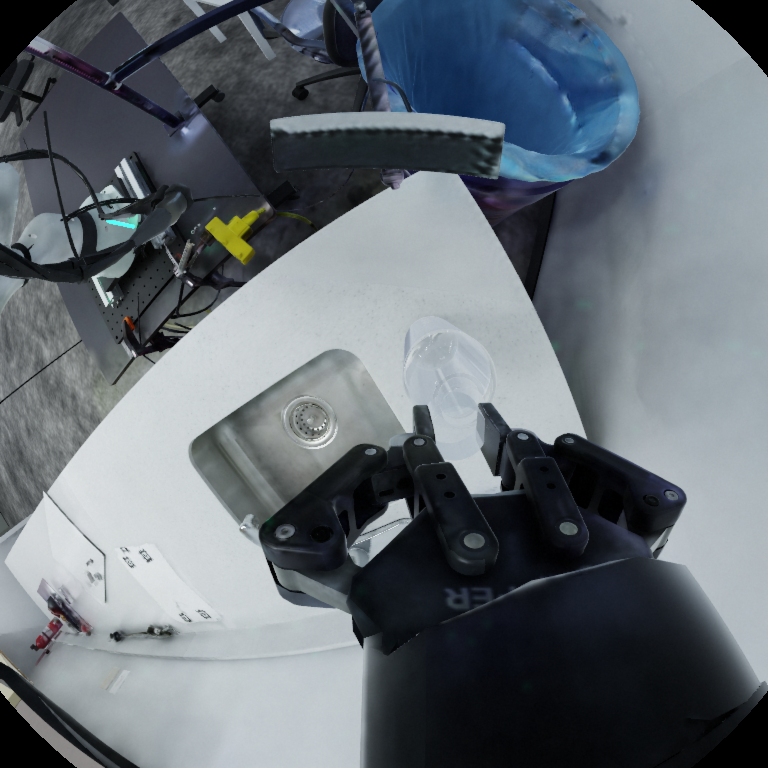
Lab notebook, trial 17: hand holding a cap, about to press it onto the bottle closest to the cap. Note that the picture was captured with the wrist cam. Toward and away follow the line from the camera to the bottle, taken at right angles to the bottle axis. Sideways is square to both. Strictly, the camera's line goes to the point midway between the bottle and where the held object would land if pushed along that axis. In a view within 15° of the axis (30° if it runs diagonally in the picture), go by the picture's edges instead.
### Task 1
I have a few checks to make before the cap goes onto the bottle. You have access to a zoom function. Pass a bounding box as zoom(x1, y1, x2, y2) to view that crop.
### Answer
zoom(390, 360, 520, 490)
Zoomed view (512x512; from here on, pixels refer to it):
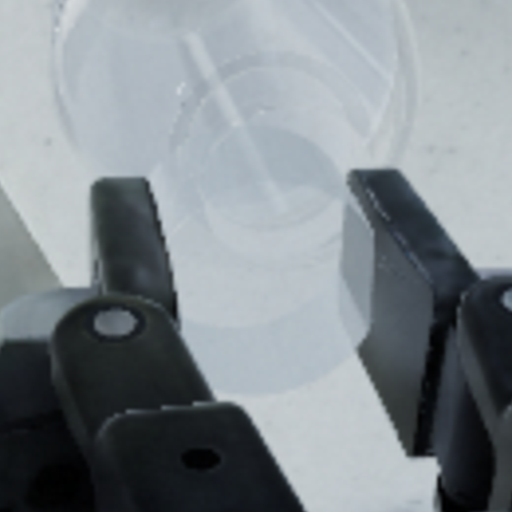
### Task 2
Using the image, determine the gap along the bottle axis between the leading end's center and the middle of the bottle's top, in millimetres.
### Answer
37.1
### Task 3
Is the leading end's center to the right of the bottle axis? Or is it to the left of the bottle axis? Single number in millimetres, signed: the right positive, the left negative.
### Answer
-8.2
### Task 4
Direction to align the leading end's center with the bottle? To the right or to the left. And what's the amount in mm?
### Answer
8.2 mm right
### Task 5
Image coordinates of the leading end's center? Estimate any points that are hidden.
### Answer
[242, 229]
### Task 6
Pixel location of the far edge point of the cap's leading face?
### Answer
[279, 317]
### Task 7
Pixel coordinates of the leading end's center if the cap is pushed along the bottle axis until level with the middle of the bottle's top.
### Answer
[213, 146]
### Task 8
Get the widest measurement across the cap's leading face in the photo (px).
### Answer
226
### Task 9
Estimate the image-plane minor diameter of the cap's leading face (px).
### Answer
198
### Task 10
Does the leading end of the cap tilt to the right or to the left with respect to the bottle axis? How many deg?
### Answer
0°
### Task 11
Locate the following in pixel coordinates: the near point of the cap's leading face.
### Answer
[201, 134]
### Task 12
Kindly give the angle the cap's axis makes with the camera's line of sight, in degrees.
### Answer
28
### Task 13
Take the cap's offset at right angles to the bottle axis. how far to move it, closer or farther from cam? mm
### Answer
farther, 5.2 mm
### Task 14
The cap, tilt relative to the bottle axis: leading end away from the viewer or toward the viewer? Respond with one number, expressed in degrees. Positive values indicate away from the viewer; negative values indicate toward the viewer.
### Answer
-6
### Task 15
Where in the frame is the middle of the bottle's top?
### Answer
[273, 155]
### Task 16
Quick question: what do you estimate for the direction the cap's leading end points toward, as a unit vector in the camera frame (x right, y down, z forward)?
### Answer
[0.02, -0.35, 0.94]
